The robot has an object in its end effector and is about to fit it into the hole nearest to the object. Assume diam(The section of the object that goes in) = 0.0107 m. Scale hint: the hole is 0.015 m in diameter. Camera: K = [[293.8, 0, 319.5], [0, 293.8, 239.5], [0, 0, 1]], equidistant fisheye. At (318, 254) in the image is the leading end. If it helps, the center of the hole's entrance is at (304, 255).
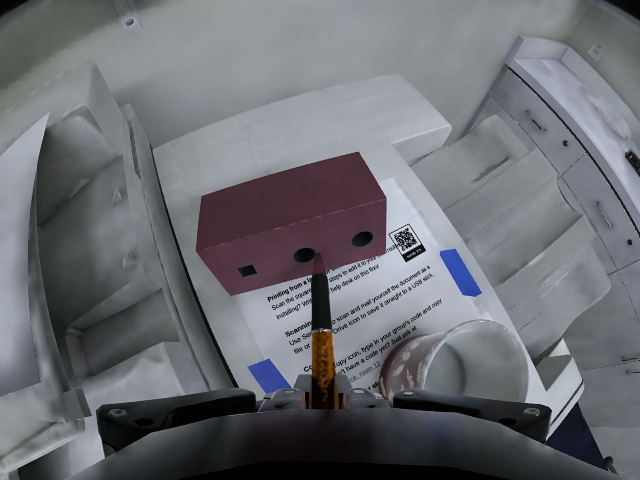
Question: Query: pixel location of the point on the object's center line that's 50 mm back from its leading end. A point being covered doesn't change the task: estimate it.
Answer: (321, 324)
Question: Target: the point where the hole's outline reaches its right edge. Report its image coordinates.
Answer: (315, 252)
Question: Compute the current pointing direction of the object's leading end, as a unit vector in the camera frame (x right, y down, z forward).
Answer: [-0.04, -0.76, 0.64]
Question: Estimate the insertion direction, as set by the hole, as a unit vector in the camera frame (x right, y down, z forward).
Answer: [-0.21, -0.73, 0.65]
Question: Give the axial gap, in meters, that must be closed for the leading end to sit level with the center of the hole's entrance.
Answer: 0.0038 m
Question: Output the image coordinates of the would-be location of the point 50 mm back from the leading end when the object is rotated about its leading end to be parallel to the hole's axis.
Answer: (337, 321)
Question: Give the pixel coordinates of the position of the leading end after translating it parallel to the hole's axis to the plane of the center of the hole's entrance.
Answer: (317, 249)
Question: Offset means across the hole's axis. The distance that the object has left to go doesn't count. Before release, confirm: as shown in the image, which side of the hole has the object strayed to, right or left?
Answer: Right
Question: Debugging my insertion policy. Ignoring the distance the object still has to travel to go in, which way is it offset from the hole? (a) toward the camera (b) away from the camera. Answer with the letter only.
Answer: a
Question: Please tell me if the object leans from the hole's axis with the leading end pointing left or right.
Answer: Right
